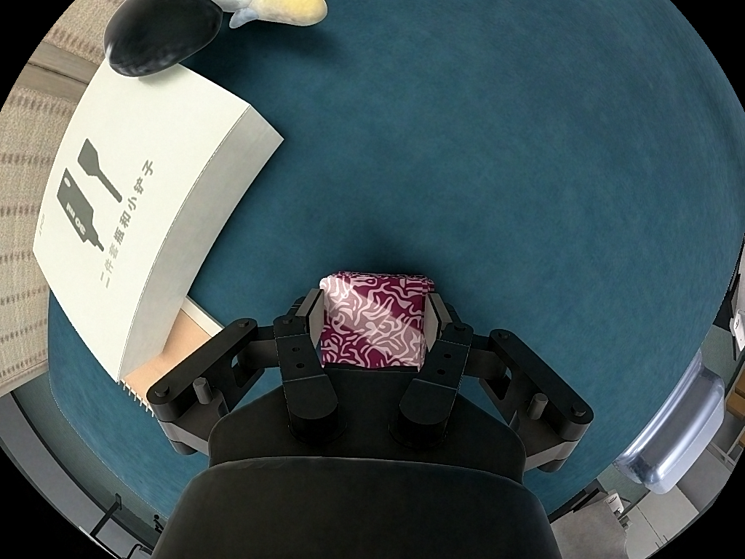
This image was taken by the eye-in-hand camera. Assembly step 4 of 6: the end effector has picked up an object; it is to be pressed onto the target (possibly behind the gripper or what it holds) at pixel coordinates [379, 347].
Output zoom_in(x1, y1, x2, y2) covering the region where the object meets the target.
zoom_in(240, 220, 460, 440)
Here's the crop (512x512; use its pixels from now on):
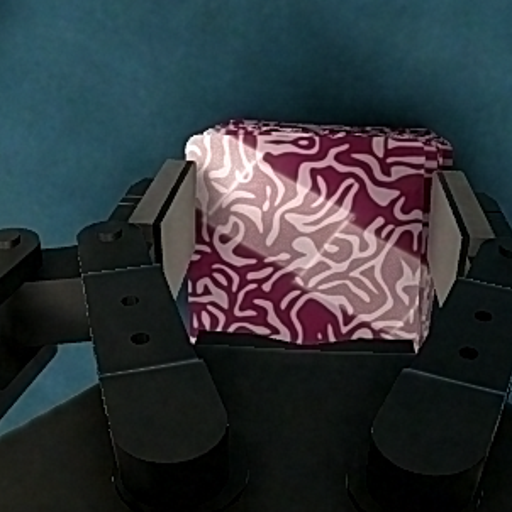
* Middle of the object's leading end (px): (313, 303)
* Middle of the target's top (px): (324, 295)
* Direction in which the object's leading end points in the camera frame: [0.02, -0.09, 1.00]
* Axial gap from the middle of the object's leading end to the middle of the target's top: 6.3 mm
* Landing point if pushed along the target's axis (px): (314, 293)
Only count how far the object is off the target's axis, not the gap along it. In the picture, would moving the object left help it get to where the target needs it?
No
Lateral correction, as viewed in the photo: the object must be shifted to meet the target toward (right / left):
Right
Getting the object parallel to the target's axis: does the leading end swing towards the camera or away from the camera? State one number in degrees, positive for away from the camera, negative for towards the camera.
-7
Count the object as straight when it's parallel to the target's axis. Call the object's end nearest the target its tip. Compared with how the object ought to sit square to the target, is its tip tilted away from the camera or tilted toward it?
Away from the camera
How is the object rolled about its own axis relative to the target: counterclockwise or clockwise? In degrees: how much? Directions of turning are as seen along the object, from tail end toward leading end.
Counterclockwise, 1 degree
